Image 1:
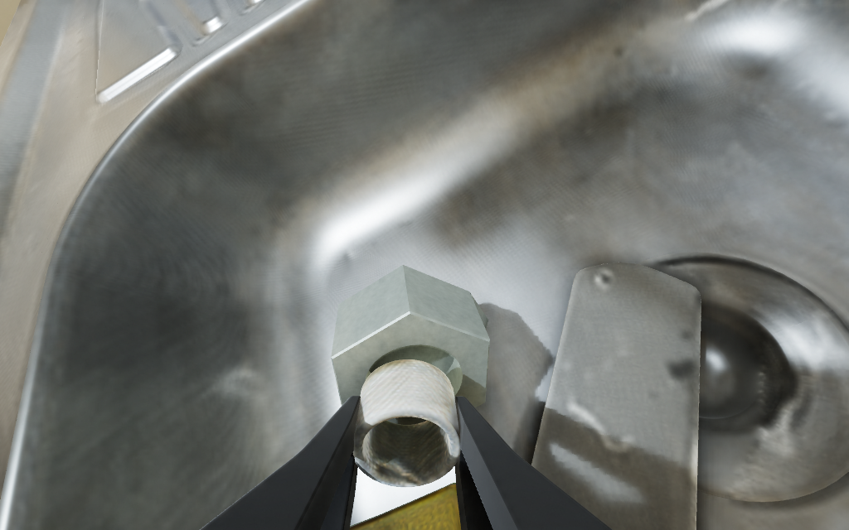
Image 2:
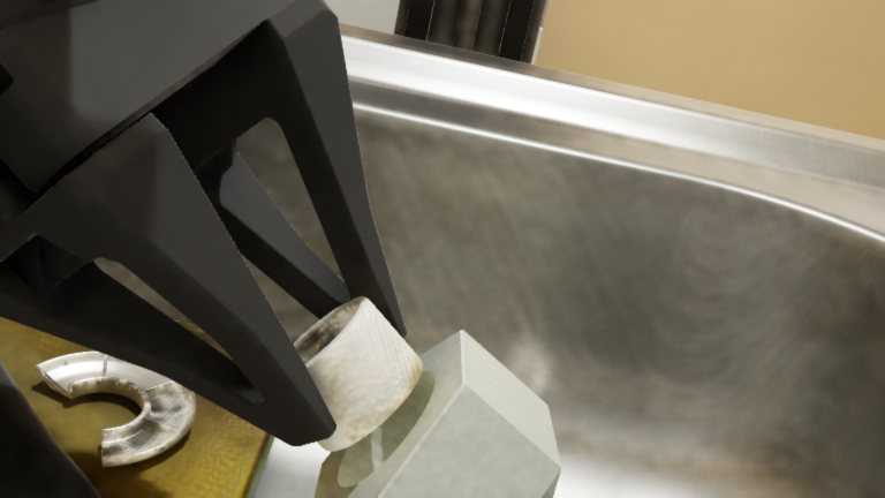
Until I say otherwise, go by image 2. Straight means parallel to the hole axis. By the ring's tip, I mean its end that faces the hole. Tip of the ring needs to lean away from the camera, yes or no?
No
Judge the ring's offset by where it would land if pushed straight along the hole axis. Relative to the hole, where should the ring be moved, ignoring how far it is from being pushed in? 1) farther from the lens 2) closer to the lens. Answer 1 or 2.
2
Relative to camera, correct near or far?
Near
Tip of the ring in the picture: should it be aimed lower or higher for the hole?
higher
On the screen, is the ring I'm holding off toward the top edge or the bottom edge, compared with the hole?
top
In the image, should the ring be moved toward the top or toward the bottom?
Bottom
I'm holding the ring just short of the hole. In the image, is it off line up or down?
up
